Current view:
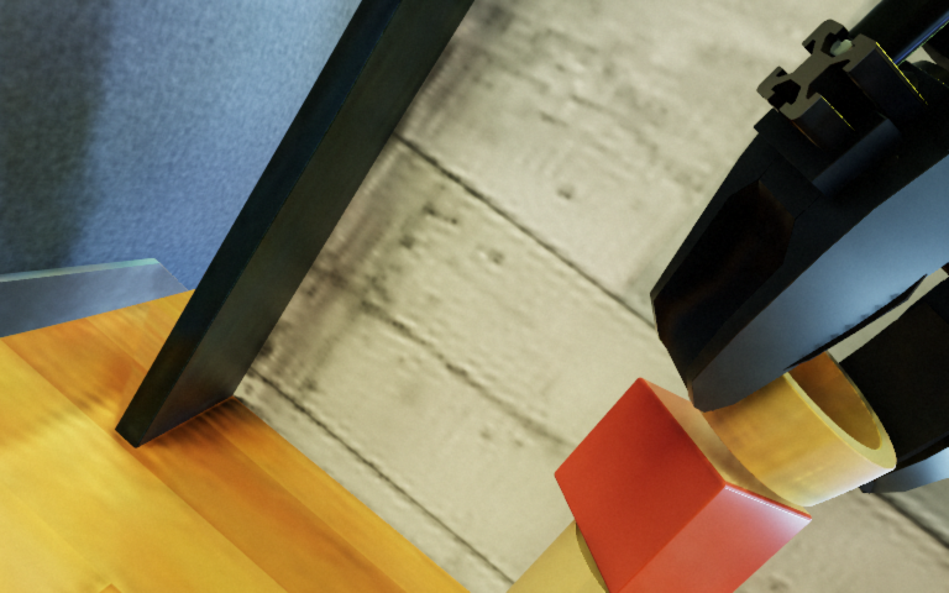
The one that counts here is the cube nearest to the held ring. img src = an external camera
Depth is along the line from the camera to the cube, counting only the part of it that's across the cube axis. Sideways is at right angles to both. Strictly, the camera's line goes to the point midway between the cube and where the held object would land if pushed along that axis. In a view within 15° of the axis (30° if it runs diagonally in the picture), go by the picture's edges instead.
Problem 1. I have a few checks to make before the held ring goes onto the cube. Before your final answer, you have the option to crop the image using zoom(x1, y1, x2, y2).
zoom(540, 203, 930, 593)
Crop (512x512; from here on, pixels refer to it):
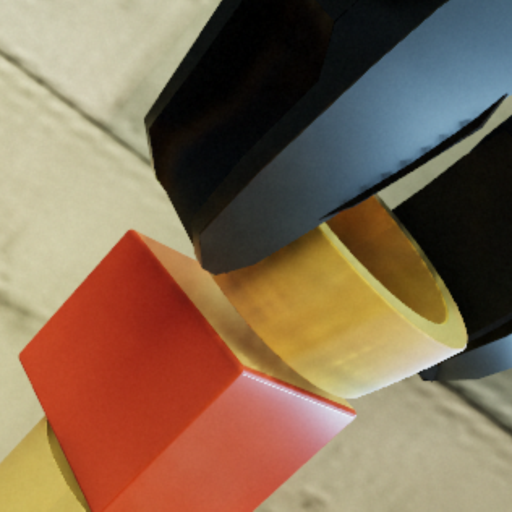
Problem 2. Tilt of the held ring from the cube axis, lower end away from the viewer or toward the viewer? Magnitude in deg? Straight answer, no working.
10 degrees away
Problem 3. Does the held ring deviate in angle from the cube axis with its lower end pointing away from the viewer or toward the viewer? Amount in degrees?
10 degrees away
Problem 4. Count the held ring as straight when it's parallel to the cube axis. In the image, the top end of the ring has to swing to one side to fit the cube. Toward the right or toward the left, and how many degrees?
Toward the left, 13°
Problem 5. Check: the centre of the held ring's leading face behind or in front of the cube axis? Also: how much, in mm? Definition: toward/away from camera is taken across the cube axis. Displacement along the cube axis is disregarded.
1 mm behind
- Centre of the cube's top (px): [239, 315]
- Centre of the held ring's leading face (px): [266, 265]
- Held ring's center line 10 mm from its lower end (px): [326, 230]
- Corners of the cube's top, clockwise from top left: [128, 224], [237, 278], [362, 416], [243, 368]
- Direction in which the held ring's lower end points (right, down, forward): [-0.59, 0.61, 0.53]
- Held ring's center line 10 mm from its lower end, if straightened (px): [314, 217]
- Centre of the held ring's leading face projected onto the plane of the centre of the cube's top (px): [229, 304]
